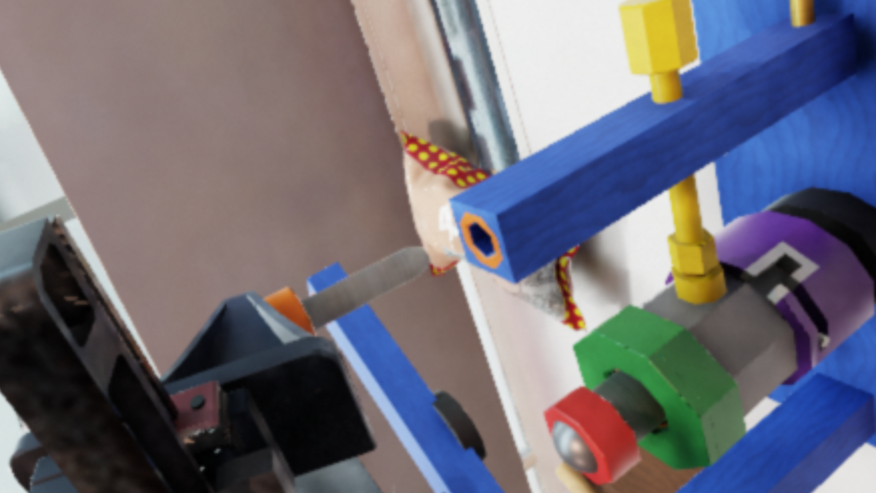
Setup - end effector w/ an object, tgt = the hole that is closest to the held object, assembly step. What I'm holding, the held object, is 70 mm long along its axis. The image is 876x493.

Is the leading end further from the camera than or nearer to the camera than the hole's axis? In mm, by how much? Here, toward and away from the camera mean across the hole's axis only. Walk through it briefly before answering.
Leading end at [425, 255], hole at [480, 240]
Gap along the axis ≈ 21.1 mm
Pushed straight in, it lands at [475, 226]
Its miss has a component of 3.3 px nearer to the camera
Scale that way ≈ 1.39 px/mm
Offset = 3.3 / 1.39 = 2.4 mm
Final answer: nearer, 2.4 mm
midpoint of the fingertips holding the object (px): [257, 322]
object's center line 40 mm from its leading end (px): [316, 311]
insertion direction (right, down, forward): [0.85, -0.42, 0.31]
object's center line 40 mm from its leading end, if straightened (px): [319, 315]
